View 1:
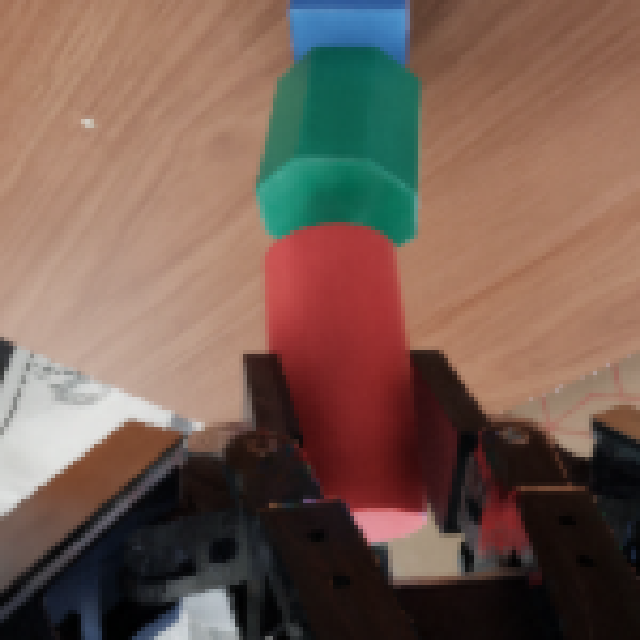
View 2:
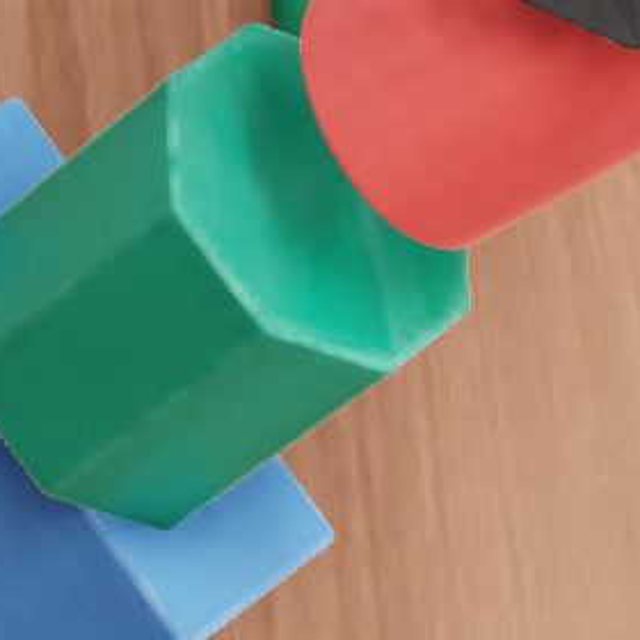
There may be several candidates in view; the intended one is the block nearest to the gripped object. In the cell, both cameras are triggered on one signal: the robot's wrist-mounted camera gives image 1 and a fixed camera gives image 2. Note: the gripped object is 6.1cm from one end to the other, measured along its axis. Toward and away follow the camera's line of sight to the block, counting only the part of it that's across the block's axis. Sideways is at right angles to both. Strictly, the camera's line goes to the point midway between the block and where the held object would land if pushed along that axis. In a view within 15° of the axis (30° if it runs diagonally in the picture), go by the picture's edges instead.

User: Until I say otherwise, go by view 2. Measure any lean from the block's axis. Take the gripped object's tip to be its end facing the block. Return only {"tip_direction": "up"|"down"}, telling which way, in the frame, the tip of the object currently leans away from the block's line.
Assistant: {"tip_direction": "up"}
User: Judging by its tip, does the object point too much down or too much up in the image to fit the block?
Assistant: up
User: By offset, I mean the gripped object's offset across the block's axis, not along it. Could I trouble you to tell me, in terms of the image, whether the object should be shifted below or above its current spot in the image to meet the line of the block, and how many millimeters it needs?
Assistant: Below, 1.5 mm
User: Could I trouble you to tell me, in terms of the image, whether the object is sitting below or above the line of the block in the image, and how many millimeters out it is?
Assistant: Above, 1.5 mm
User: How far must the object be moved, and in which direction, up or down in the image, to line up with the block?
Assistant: 1.5 mm down
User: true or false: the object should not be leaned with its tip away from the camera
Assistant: false
